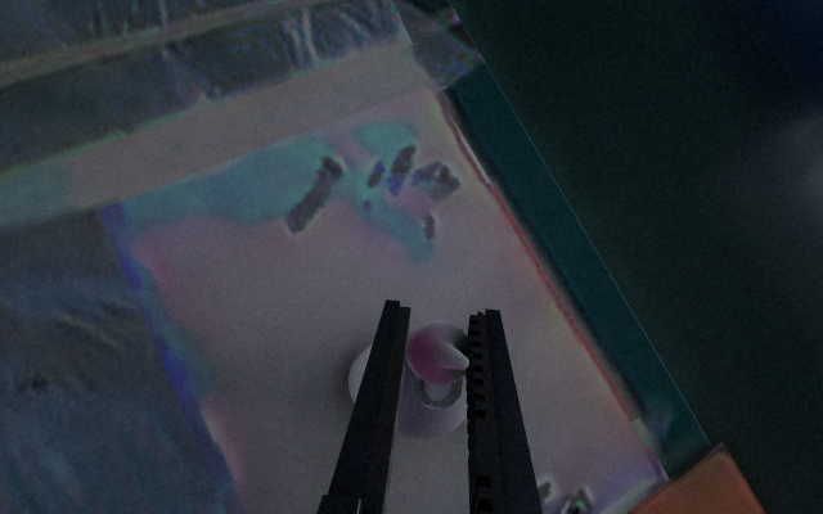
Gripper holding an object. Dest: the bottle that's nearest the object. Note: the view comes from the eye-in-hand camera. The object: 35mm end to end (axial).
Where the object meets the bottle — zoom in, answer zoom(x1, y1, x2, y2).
zoom(360, 260, 520, 420)
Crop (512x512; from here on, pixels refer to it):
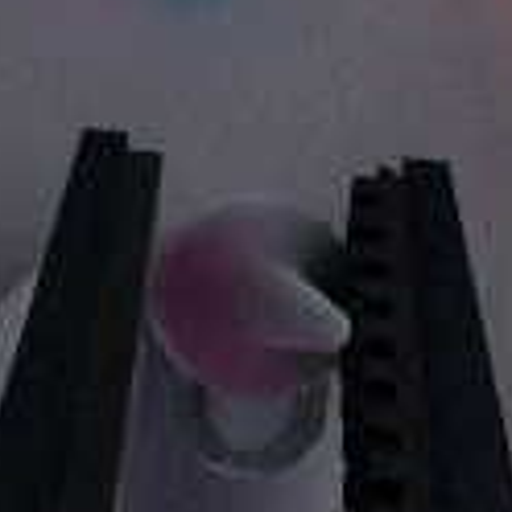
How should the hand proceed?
Tilt the object's rear end 4.6 deg to the right and 7.7 deg toward the top of the picture, pivoting on its leading end. Move the object 2 mm to the right and 9 mm toward the bottom of the picture. Then slide it straight on.
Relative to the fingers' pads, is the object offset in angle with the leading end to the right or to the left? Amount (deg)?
left, 7.4 deg
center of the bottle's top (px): [260, 397]
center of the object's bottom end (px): [239, 290]
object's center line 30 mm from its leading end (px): [306, 320]
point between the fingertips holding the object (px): [257, 214]
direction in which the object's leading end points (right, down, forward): [-0.10, 0.14, 0.99]
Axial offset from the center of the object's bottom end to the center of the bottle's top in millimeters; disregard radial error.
Can't tell exactly from nearly end-on: about 0 to 13 mm. A look from the side would settle it.
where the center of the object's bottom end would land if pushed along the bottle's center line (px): [231, 293]
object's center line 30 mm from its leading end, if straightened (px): [342, 258]
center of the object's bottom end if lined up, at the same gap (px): [269, 397]
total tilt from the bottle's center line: 9.0 deg
